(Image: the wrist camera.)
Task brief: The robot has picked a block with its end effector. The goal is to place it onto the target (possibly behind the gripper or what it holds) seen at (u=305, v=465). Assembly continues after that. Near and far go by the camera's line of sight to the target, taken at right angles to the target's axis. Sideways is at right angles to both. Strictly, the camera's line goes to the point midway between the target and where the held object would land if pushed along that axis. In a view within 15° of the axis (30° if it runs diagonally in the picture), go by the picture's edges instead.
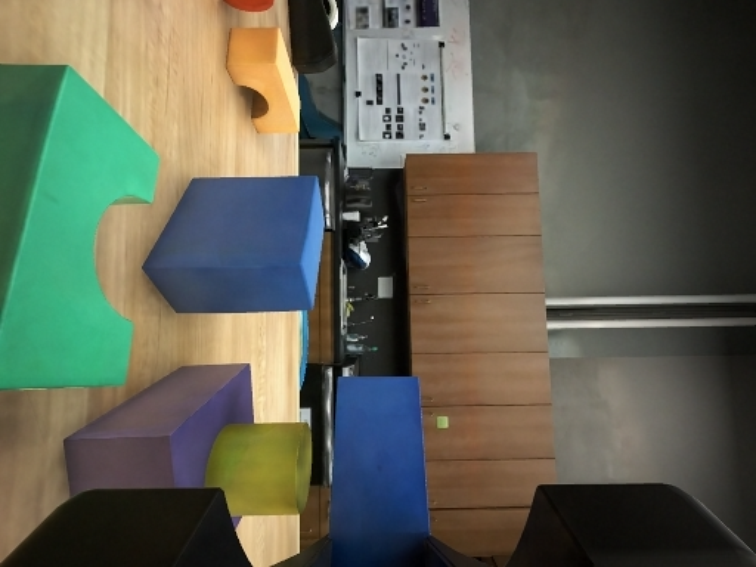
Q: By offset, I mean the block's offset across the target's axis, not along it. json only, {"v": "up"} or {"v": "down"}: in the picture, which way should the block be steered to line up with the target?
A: {"v": "up"}
